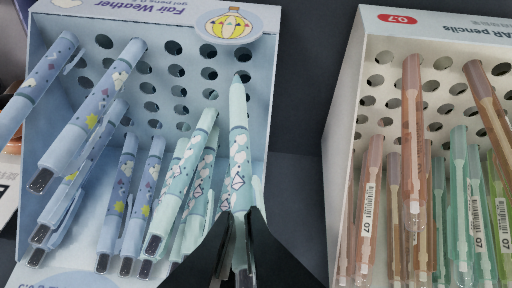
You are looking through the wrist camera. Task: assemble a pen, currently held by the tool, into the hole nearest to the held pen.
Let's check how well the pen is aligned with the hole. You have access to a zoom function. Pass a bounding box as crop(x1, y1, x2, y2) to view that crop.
crop(190, 50, 290, 150)
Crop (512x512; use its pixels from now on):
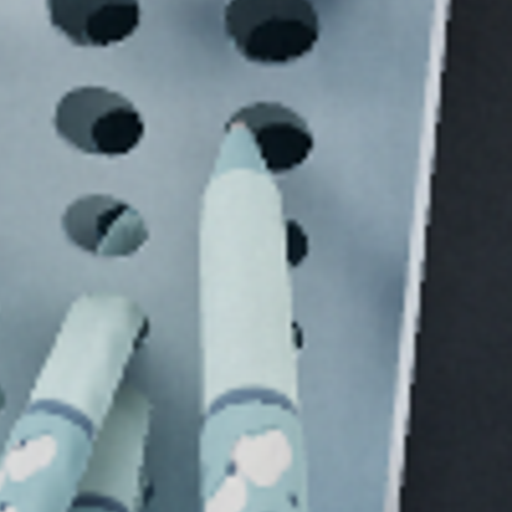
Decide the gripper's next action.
Tilt the pen's tail end 8 degrees left and 2 degrees toward the camera, pivoting on its leading end. Move the pen 0.41 cm right and 0.31 cm away from the camera. Then slide it straight in.
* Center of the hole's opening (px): (268, 140)
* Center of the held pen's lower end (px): (238, 128)
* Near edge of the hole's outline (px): (275, 102)
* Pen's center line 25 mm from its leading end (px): (244, 262)
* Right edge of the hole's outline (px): (313, 148)
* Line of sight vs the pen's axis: 39 degrees
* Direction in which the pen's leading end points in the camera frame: [-0.07, -0.76, 0.65]
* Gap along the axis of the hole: 0.28 cm
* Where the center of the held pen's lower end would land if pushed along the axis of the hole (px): (240, 115)
